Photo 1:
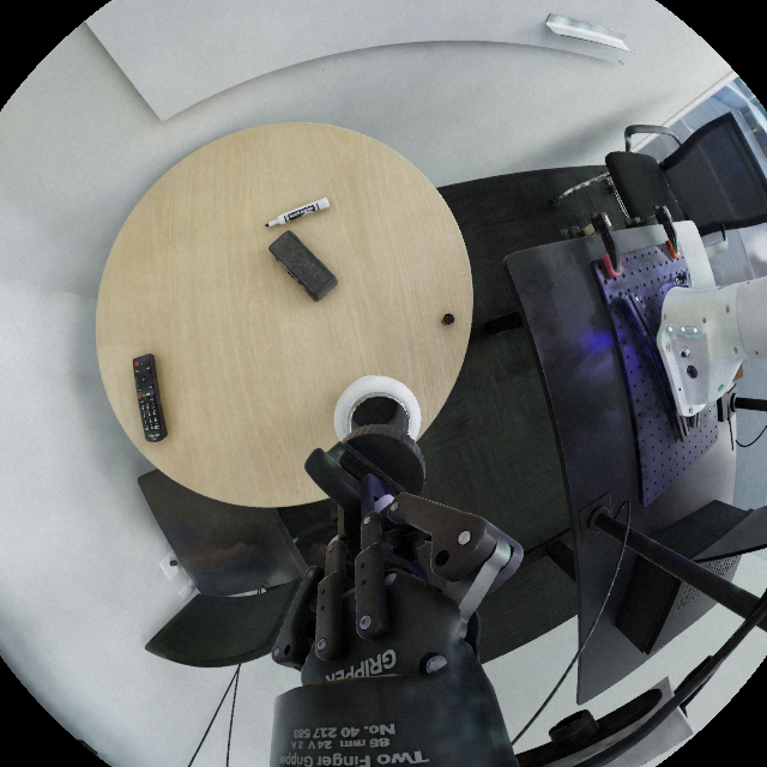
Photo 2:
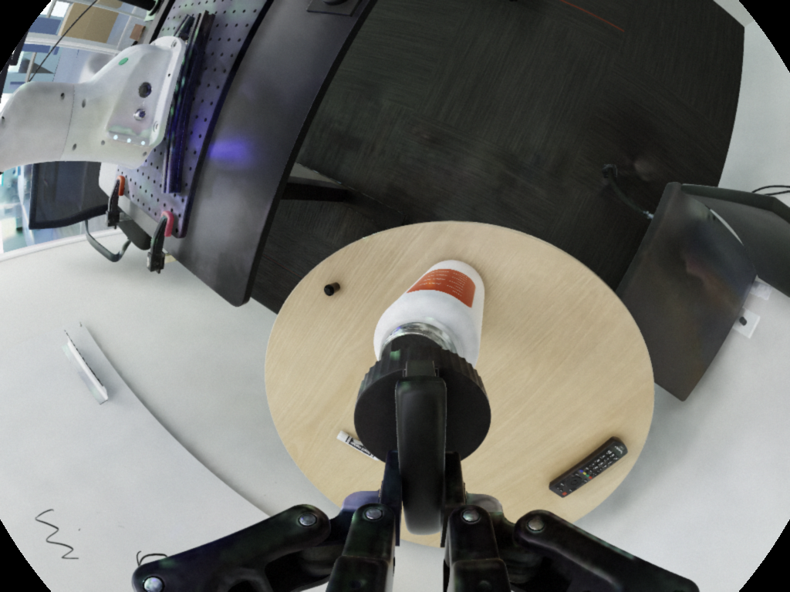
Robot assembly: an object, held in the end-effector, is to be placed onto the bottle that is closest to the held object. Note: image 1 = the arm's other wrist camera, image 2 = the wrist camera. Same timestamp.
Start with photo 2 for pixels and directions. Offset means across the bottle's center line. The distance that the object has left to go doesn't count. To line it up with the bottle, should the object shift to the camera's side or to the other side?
the other side

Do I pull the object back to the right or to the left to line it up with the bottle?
left

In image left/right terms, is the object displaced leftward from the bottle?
No

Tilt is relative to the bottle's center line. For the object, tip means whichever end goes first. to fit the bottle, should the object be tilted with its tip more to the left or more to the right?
right

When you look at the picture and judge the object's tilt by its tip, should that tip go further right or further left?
The tip should go further right.
